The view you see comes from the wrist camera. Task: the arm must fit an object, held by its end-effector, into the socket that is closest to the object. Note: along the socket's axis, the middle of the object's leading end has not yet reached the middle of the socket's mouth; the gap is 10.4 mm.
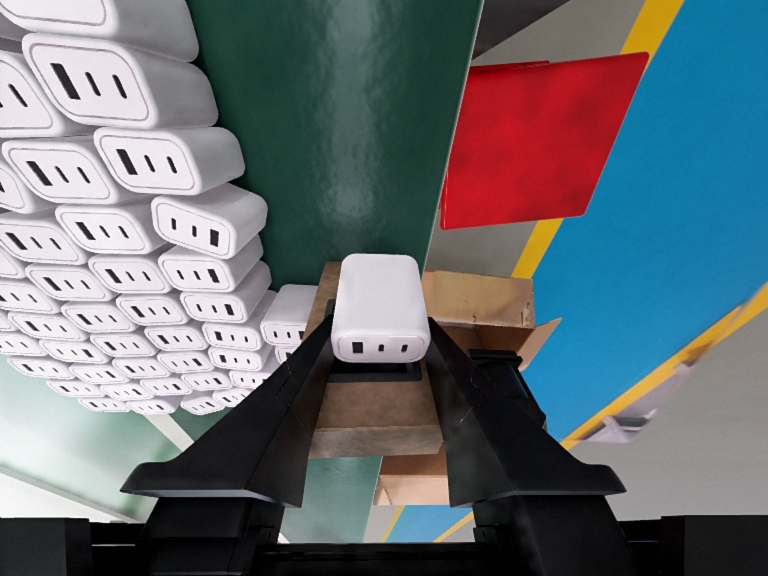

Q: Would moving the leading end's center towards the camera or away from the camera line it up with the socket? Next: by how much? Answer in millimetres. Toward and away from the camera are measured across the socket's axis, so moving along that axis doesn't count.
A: 0.5 mm away
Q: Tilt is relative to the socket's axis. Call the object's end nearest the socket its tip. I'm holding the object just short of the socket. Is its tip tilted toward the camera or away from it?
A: Away from the camera.
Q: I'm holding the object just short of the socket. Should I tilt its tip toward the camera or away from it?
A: Toward the camera.
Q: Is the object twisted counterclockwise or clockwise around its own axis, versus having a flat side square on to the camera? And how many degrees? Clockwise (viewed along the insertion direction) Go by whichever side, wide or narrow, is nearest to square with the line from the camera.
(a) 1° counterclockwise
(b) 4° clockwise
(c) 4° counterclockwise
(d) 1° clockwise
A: c
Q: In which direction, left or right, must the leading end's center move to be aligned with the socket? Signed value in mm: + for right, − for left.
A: -6.5
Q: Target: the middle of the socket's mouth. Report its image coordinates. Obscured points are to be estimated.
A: (367, 332)
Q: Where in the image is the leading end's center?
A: (378, 321)
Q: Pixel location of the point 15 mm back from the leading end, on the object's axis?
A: (380, 305)
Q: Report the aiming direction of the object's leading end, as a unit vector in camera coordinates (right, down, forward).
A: [-0.06, 0.68, 0.73]
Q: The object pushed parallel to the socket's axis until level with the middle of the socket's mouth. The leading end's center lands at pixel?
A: (378, 333)
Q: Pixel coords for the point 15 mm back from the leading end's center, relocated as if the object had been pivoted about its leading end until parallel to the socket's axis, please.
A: (379, 301)
